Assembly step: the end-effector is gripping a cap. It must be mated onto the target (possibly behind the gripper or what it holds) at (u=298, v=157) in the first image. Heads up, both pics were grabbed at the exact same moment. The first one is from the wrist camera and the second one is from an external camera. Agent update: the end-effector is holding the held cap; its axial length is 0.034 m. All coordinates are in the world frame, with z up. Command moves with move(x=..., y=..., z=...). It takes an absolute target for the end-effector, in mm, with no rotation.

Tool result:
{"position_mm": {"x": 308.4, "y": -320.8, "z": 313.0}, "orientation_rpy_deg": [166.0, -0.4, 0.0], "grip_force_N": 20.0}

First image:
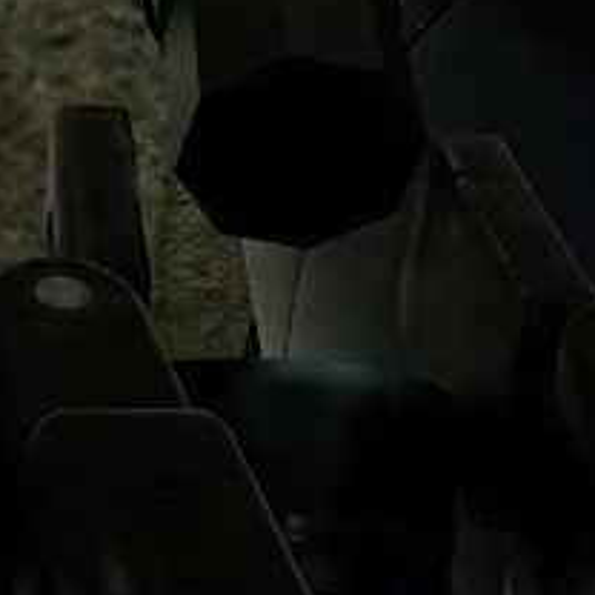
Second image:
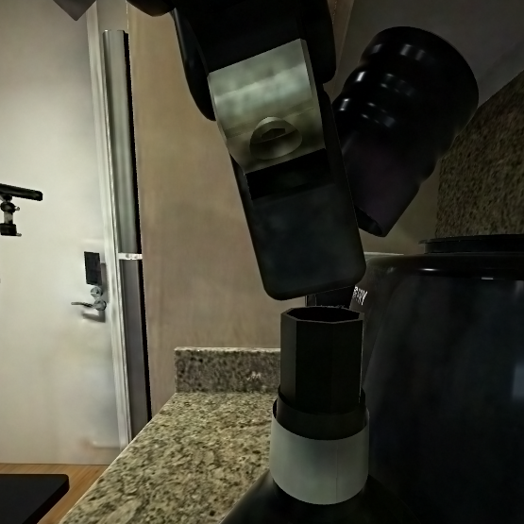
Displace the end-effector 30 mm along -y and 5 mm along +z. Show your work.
Now at {"x": 308.4, "y": -320.8, "z": 313.0}
Move by {"x": 0.0, "y": -30.0, "z": 5.0}
x: 308.4 + 0.0 = 308.4
y: -320.8 - 30.0 = -350.8
z: 313.0 + 5.0 = 318.0
Answer: move(x=308.4, y=-350.8, z=318.0)
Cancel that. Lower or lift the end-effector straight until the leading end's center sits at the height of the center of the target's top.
move(x=308.4, y=-320.8, z=282.1)
